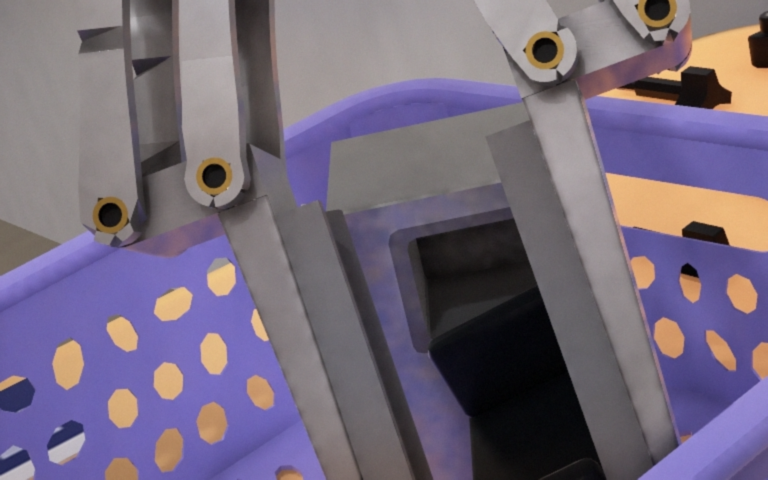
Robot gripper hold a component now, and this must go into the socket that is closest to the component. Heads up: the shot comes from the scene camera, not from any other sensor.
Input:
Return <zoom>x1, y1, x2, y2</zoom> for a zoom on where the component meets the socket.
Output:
<zoom>380, 100, 760, 480</zoom>
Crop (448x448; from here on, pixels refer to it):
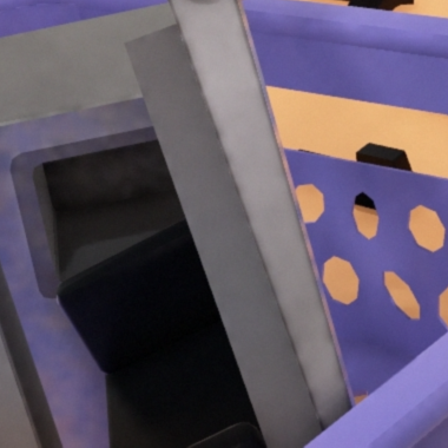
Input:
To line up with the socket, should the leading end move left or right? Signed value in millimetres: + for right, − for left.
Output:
-2.7
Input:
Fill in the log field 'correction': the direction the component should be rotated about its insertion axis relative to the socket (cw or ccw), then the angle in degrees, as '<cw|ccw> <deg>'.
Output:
cw 17.5
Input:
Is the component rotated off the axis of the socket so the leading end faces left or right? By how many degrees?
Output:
0.9° right
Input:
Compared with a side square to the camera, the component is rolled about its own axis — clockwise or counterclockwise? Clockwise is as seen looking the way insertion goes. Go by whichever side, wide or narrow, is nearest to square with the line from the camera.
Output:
Counterclockwise
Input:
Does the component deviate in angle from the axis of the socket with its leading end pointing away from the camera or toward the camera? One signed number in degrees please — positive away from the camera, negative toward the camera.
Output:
0.8
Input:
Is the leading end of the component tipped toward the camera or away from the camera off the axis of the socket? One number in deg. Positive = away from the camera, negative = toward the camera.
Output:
0.8
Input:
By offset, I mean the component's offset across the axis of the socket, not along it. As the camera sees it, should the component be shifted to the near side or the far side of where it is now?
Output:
the near side
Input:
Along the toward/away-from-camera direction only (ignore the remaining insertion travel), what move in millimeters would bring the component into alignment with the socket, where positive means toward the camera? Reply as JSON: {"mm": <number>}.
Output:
{"mm": 13.2}
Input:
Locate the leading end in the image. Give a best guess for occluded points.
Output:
[162, 293]
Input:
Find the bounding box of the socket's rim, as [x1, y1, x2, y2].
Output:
[29, 128, 235, 284]
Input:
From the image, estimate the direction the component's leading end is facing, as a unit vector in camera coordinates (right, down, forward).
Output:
[0.02, -0.39, 0.92]
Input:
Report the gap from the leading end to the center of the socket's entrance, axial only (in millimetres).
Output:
7.0
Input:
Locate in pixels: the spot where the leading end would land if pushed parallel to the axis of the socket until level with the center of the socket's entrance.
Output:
[159, 274]
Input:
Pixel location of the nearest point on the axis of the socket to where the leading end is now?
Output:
[135, 225]
